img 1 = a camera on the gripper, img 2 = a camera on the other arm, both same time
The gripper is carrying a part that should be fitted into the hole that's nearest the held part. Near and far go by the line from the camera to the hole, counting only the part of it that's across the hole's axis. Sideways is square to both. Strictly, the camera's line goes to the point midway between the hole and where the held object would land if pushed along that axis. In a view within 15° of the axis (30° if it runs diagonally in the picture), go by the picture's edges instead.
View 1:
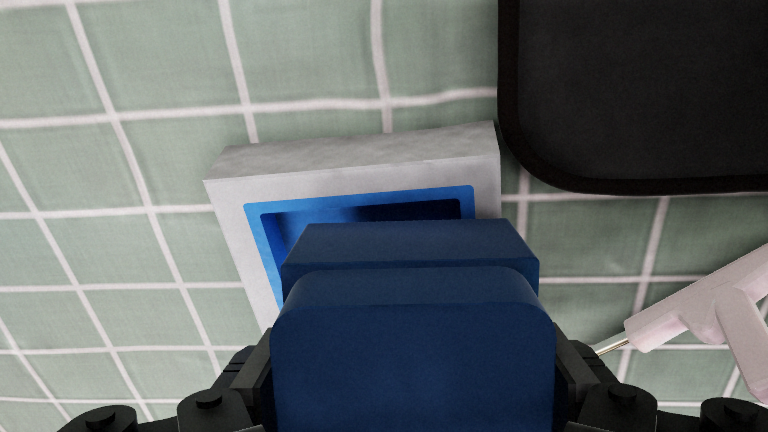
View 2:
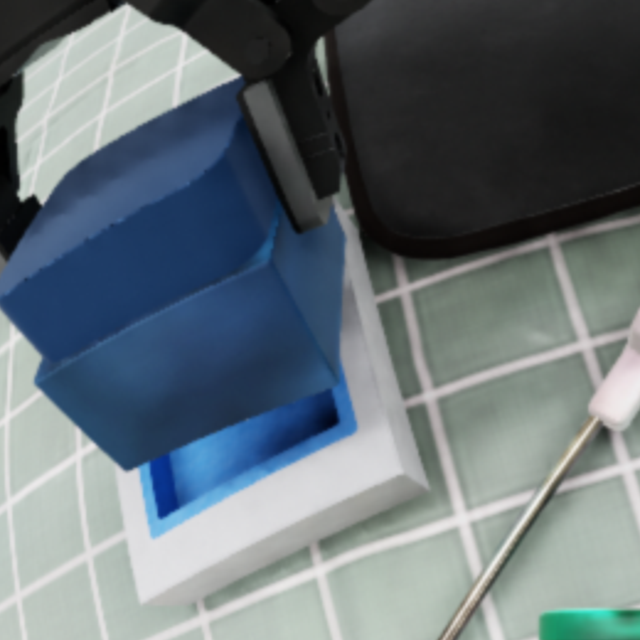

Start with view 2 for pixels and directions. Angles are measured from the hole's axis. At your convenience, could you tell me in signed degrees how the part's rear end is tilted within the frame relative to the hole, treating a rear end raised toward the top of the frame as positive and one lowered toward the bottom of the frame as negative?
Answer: +16°

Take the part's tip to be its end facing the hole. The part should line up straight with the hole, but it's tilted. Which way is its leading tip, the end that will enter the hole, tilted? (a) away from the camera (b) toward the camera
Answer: b

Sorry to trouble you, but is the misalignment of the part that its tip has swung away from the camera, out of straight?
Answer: No

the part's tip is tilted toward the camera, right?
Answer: yes

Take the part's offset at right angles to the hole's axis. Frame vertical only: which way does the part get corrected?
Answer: Toward the bottom

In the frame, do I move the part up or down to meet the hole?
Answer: down

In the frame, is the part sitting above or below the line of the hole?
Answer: Above

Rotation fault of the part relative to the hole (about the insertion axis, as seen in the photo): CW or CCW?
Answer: CW

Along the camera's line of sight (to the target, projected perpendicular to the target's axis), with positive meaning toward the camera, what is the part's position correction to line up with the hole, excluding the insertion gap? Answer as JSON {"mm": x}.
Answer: {"mm": -9.5}

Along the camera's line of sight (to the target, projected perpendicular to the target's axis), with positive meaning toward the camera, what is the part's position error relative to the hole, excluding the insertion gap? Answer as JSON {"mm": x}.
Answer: {"mm": 9.5}

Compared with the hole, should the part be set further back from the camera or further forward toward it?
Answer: Further back
